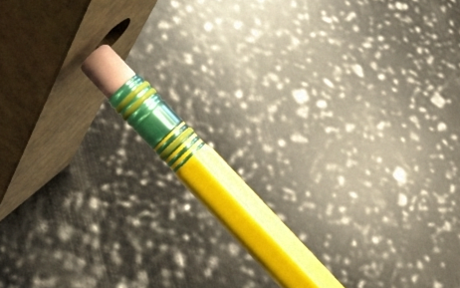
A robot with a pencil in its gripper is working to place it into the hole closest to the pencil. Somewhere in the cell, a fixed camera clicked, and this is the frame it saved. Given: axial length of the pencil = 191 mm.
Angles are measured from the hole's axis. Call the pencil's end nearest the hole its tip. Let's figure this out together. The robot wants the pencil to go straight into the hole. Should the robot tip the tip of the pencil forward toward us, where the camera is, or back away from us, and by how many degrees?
Back away from us, 4 degrees.
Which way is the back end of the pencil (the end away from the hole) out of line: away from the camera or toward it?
Away from the camera
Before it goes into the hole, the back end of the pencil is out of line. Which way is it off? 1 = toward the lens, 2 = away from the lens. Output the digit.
2
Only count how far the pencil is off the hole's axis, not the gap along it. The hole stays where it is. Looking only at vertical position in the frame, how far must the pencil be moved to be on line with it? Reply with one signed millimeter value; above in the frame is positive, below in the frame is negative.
+4.6 mm
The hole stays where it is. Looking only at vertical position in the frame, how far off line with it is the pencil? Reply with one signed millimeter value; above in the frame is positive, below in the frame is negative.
-4.6 mm
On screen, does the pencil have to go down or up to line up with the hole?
Up
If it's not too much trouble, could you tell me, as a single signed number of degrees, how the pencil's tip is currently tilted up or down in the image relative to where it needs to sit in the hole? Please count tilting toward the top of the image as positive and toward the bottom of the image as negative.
+3°
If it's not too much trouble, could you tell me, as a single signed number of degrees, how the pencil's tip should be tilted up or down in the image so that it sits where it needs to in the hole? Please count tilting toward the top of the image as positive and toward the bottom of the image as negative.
-3°
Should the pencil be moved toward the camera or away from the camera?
away from the camera
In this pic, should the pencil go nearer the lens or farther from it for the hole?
Farther
